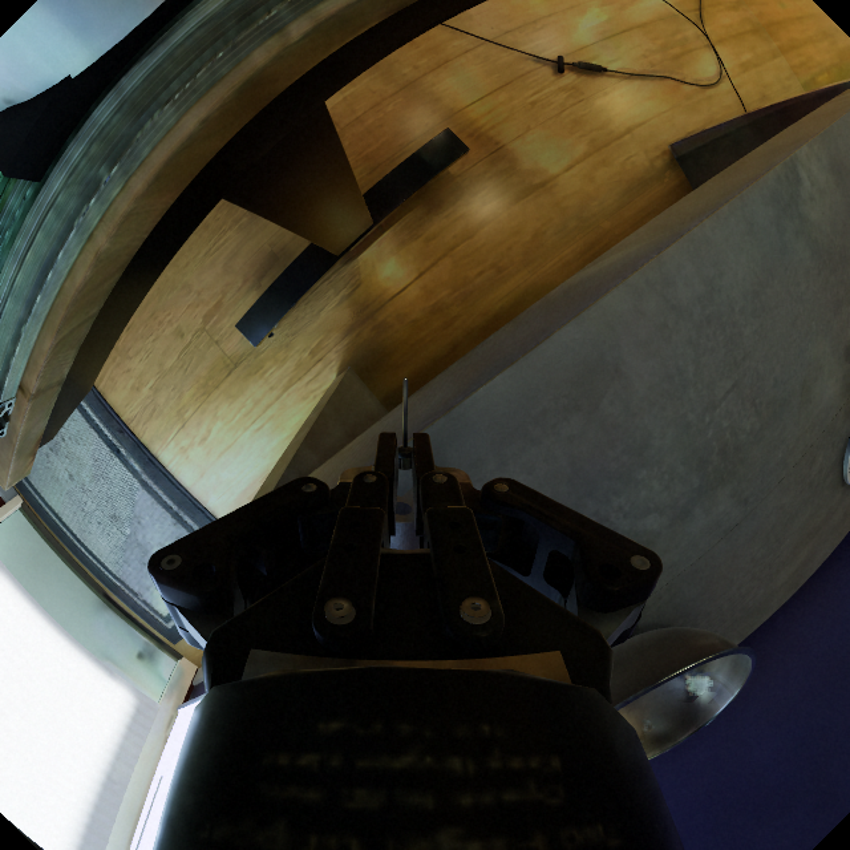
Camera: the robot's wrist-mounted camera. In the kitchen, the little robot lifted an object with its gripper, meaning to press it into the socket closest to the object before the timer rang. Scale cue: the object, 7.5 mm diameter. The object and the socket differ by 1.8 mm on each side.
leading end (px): (404, 466)
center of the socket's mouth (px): (400, 508)
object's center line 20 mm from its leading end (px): (405, 422)
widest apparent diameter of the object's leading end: 18 px
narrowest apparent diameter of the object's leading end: 8 px
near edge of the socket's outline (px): (399, 514)
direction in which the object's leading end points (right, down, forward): [-0.03, 0.94, 0.35]
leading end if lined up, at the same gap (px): (406, 463)
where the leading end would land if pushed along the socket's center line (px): (398, 511)
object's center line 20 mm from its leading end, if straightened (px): (410, 422)

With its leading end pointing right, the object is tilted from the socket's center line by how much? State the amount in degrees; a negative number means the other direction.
7

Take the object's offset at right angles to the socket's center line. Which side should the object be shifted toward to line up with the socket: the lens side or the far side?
the far side

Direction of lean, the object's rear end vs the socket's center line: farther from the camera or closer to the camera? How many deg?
2° closer
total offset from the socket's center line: 3.2 mm
